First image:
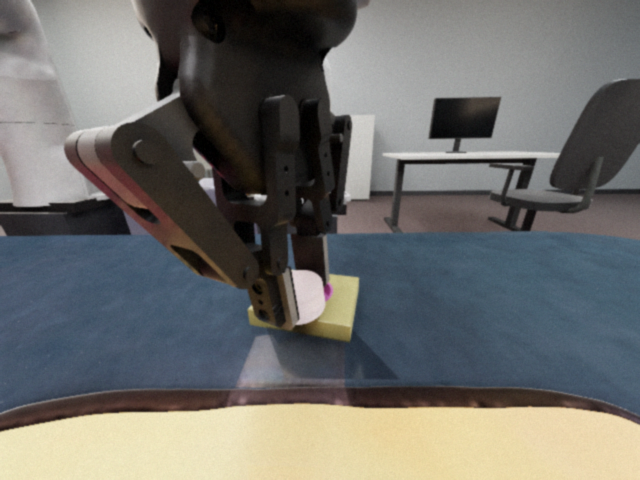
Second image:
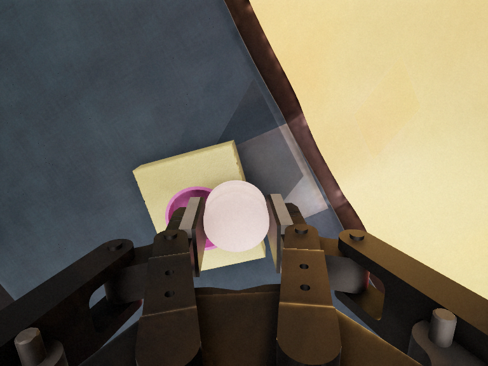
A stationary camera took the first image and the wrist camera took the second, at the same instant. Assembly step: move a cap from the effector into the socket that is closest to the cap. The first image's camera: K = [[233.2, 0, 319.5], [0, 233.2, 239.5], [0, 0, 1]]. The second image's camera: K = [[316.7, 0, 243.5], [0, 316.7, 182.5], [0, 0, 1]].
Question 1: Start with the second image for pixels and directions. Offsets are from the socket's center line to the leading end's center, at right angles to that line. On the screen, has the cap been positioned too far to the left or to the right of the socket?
It has been positioned too far to the right.
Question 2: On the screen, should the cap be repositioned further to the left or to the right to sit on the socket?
It should be repositioned further to the left.
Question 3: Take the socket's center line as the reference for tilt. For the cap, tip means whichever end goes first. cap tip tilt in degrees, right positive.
-6.1
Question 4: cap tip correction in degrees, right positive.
6.1
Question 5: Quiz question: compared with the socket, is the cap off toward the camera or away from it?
Toward it
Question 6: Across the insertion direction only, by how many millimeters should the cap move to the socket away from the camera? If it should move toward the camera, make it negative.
+14.3 mm
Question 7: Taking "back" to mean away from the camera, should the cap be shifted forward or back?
back
